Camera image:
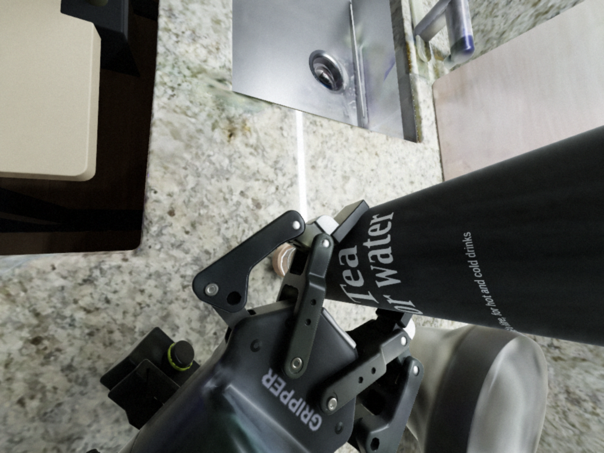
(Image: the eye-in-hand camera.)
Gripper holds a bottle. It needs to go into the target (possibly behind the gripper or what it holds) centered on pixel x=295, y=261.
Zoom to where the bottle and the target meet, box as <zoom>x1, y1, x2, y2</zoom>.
<zoom>230, 190, 400, 360</zoom>
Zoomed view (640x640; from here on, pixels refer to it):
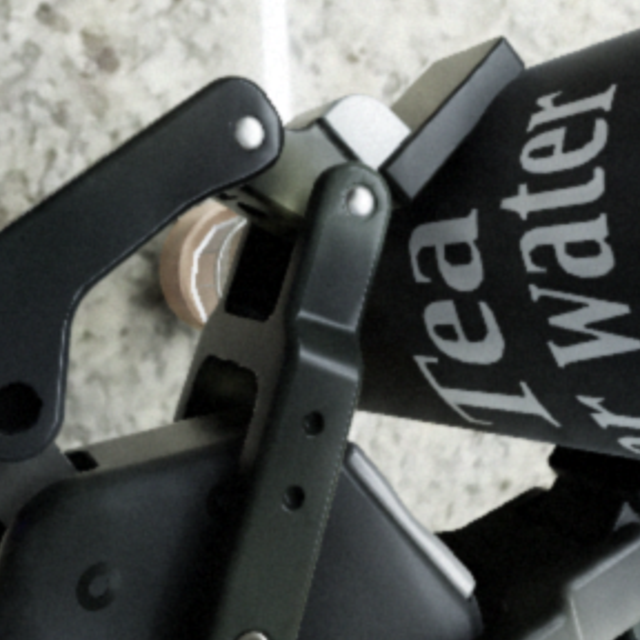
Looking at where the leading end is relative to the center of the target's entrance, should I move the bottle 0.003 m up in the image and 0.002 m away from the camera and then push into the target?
No. Swing the bottle's tail end 5.6 degrees down in the image and 4.7 degrees toward the camera, pivoting on its leading end. Then make that move, and slide it straight in.
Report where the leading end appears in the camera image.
(248, 278)
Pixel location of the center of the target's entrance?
(245, 269)
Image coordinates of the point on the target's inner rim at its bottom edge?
(238, 334)
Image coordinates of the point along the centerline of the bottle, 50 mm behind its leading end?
(339, 270)
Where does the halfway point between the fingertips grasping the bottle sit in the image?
(604, 185)
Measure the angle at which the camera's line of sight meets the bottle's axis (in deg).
28.7 degrees
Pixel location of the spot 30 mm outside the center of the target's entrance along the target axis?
(285, 272)
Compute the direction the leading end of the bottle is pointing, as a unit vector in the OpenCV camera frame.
[-0.50, 0.20, 0.84]
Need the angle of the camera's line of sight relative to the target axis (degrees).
23.2 degrees
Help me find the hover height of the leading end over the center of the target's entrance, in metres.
0.009 m
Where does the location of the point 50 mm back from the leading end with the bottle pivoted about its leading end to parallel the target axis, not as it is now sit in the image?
(325, 287)
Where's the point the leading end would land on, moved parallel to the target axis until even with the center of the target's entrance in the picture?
(238, 277)
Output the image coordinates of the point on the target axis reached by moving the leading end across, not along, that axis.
(256, 270)
